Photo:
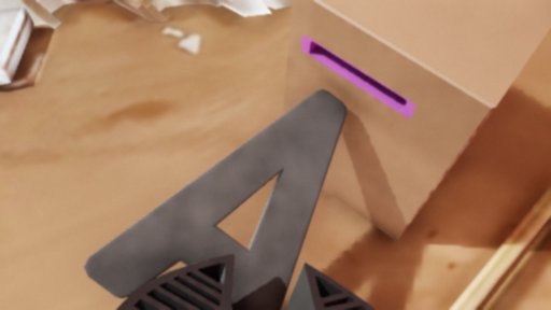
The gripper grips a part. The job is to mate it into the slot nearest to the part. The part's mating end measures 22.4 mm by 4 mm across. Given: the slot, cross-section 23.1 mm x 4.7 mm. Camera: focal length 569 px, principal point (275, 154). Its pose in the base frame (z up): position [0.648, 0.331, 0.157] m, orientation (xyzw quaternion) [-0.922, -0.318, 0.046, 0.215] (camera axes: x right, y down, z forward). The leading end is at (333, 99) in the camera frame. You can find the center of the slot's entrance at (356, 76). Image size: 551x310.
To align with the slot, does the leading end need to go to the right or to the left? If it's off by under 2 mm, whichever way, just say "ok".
ok

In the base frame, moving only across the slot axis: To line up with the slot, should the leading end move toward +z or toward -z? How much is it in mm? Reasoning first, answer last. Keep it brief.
Move to the right ≈ 0.5 mm, along [0.98, 0.00, -0.22]
Move further from the camera ≈ -9.1 mm, along [-0.22, 0.00, -0.98]
z: 0.5 × -0.22 + -9.1 × -0.98 = 8.8 mm
Answer: 8.8 mm +z

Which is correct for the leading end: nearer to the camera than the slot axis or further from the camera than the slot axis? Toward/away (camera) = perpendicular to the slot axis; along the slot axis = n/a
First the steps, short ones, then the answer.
Leading end at (333, 99), slot at (356, 76)
Gap along the axis ≈ 2.2 mm
Pushed straight in, it lands at (339, 92)
Its miss has a component of 22.9 px further from the camera
Scale that way ≈ 2.53 px/mm
Offset = 22.9 / 2.53 = 9.1 mm
Answer: further

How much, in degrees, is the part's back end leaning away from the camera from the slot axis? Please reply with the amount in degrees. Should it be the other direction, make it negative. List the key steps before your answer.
Leading end at (333, 99)
30 mm back along its center line: (252, 209)
If it were straight, that would be at (246, 201)
The difference has a component of 2.5 px further from the camera
At about 1.4 px/mm, that's 2.5 / 1.4 = 1.8 mm
Its back end leans asin(1.8 / 30) = 3° that way, so its leading end points nearer to the camera
Answer: 3

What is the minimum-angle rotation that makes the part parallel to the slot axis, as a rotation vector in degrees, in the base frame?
[-4, 0, -3]

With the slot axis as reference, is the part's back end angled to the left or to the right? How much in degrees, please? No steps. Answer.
4 degrees right

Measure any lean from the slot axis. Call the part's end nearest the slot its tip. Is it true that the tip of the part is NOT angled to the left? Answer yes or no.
no

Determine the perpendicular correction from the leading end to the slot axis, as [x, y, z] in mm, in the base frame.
[2.5, 0.0, 8.7]

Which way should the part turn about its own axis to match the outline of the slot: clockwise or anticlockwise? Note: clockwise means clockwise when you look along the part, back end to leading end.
anticlockwise

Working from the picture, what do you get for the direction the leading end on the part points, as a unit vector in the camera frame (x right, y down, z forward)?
[0.57, -0.76, 0.31]

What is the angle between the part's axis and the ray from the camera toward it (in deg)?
64

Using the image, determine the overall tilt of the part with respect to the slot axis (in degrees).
5
